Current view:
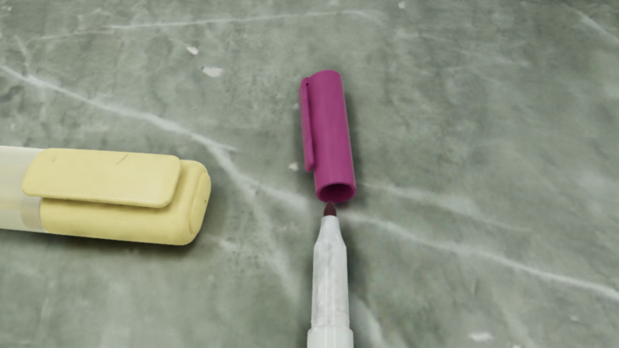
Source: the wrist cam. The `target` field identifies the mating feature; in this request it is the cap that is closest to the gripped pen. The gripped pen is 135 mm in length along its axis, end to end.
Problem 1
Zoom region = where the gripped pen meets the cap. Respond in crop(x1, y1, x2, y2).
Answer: crop(220, 140, 410, 330)
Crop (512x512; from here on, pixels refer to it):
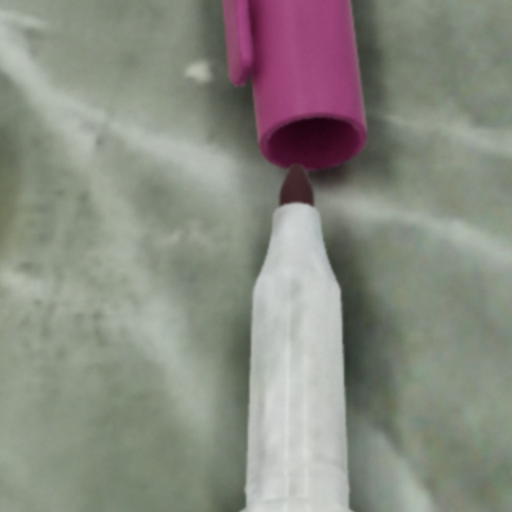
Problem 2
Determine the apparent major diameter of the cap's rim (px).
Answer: 94 px
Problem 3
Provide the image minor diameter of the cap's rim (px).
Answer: 50 px
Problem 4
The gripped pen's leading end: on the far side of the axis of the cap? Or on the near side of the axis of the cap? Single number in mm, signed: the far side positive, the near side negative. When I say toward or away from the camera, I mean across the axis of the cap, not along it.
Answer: -4
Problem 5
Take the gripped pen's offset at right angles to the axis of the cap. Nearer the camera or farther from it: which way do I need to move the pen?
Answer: Farther from it.
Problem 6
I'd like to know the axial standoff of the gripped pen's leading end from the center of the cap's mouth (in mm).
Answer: 4 mm
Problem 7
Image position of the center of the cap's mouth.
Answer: (313, 143)
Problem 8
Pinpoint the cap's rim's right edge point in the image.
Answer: (360, 138)
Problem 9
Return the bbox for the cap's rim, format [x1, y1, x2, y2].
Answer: [266, 117, 359, 168]
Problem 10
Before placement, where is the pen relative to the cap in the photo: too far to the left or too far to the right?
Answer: It's too far to the left.
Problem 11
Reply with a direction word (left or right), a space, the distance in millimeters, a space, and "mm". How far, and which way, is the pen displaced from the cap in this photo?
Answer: left 2 mm
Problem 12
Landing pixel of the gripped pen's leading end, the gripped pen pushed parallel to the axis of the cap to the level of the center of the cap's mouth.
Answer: (292, 126)
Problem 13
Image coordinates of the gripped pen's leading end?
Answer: (296, 165)
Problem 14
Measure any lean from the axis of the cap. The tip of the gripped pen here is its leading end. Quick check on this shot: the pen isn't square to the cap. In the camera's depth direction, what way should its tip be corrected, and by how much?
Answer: Toward the camera, 4°
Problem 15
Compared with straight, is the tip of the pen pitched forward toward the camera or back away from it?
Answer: The tip is pitched back away from the camera.
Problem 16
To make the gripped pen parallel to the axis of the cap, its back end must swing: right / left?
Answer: Right
